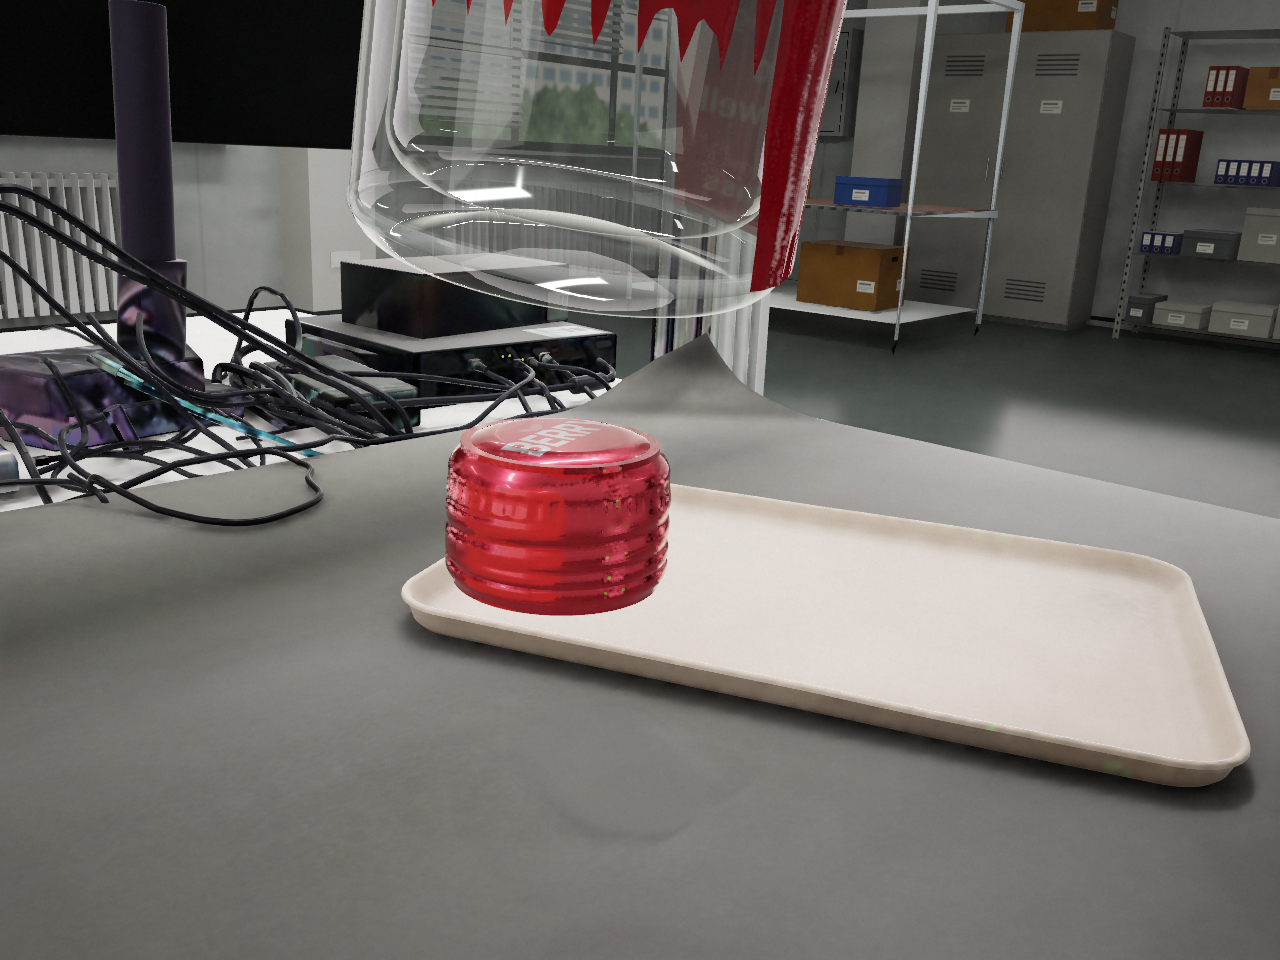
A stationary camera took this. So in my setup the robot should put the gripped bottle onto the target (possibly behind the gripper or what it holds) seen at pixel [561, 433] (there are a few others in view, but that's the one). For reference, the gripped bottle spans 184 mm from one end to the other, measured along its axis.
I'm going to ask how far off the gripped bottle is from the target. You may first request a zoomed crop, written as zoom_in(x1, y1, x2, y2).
zoom_in(320, 0, 990, 670)
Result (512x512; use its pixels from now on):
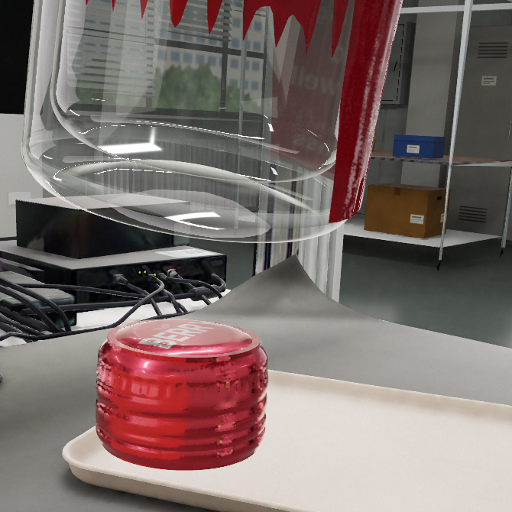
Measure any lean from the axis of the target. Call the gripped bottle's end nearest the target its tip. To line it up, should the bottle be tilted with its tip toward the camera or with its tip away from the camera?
Tilt it 9° with its tip toward the camera.
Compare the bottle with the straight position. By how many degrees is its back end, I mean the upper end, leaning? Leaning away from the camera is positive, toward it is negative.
-9°
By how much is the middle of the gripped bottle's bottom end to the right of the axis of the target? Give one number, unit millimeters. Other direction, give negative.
0.2
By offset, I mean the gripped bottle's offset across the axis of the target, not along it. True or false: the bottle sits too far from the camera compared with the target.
True
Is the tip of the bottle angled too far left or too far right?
Too far left
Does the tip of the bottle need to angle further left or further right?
Further right
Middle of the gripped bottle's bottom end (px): (189, 197)
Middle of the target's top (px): (184, 331)
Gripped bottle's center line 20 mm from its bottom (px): (208, 69)
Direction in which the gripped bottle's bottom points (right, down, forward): [-0.17, 0.89, 0.42]
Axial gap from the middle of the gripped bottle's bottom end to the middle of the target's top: 21.0 mm
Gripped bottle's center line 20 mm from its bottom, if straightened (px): (193, 67)
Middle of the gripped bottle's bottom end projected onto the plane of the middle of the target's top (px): (185, 324)
